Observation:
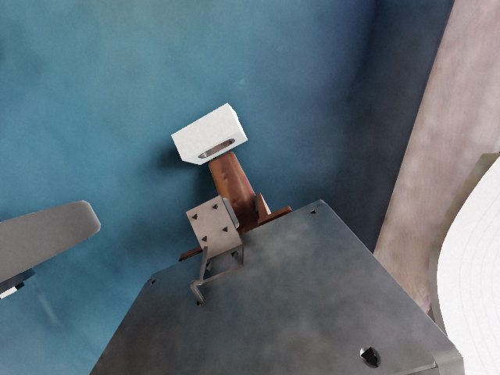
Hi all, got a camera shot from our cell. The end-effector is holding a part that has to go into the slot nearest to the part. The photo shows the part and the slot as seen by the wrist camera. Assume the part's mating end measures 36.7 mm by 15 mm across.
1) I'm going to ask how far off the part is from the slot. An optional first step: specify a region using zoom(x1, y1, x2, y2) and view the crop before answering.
zoom(160, 120, 300, 260)
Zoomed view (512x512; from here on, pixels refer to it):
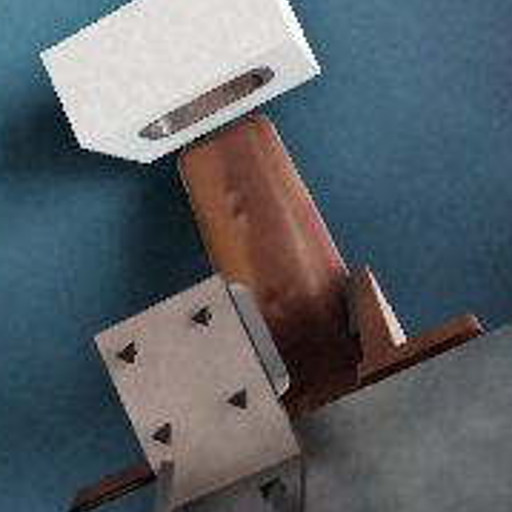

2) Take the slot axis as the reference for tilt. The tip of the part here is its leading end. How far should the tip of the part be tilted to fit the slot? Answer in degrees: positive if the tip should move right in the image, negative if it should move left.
-2°

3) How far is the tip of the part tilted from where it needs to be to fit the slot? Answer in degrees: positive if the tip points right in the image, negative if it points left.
+2°

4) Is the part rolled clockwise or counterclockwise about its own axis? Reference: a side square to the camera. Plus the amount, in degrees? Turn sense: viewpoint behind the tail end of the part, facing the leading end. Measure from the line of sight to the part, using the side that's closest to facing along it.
Counterclockwise, 13 degrees

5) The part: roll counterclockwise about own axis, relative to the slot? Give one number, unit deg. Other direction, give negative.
-2

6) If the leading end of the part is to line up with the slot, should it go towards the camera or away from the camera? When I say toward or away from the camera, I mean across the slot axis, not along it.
Towards

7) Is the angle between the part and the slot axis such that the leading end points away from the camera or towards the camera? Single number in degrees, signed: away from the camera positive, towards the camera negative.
+12

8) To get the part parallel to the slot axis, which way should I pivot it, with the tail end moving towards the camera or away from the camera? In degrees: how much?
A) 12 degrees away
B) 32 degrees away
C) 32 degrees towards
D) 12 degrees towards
A

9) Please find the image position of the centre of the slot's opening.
(207, 105)

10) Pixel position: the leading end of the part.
(221, 135)

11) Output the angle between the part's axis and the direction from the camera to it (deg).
62 degrees

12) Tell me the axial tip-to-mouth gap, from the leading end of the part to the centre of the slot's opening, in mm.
3.2 mm

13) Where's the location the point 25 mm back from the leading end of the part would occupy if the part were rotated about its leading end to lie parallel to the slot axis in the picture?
(251, 199)

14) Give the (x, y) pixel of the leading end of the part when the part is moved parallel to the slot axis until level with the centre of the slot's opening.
(218, 127)

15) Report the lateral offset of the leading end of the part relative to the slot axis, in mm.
25.5 mm
